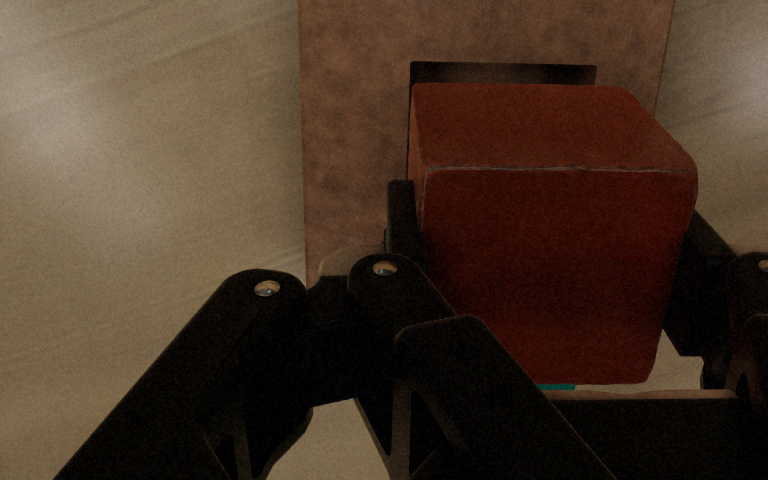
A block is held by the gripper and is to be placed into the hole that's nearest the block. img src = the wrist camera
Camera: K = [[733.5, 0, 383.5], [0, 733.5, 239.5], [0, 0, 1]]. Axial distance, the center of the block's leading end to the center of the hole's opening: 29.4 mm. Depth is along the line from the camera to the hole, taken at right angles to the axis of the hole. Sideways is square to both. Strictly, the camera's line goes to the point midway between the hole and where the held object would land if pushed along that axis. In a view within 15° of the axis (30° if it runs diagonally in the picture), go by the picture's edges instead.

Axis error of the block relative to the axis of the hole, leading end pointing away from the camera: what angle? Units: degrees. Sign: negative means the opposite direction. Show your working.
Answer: Leading end at (507, 179)
50 mm back along its center line: (547, 286)
If it were straight, that would be at (543, 272)
The difference has a component of 15.4 px away from the camera
At about 4.51 px/mm, that's 15.4 / 4.51 = 3.4 mm
Its tail end leans asin(3.4 / 50) = 4° that way, so its leading end points towards the camera
Final answer: -4
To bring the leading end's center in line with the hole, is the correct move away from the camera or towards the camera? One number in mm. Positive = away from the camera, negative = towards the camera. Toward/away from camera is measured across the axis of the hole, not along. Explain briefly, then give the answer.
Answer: Leading end at (507, 179), hole at (495, 151)
Gap along the axis ≈ 29.4 mm
Pushed straight in, it lands at (492, 143)
Its miss has a component of 8.8 px towards the camera
Scale that way ≈ 3.26 px/mm
Offset = 8.8 / 3.26 = 2.7 mm
Final answer: 2.7
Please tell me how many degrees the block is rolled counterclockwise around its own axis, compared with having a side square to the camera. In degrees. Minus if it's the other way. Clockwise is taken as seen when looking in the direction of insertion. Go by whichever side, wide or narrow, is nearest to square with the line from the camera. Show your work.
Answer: Across its leading end, its midline runs from (407, 177) to (606, 180)
Square to the camera, that would run from (414, 214) to (604, 142)
So it's rolled about 24° clockwise
Final answer: -24
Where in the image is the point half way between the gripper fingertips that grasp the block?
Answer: (520, 211)
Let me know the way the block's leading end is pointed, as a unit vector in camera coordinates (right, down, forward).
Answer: [-0.01, -0.49, 0.87]
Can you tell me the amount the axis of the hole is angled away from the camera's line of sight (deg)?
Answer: 20°
